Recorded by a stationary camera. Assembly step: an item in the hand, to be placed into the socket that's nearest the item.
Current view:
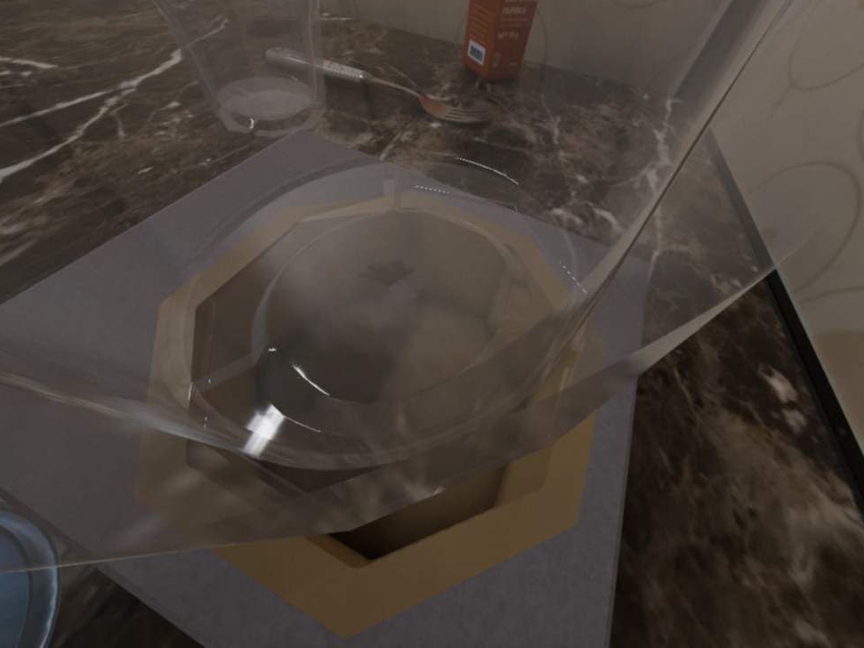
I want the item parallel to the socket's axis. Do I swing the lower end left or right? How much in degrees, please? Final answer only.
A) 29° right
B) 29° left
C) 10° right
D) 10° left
D

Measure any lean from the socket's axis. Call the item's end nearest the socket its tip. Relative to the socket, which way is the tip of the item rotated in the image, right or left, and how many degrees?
Right, 10 degrees

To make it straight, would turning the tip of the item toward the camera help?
No

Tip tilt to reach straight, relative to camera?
3° away from the camera.
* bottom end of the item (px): (391, 297)
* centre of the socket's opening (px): (394, 327)
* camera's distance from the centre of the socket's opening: 6.5 cm
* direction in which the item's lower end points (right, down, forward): [0.07, 0.61, 0.79]
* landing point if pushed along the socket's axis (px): (392, 325)
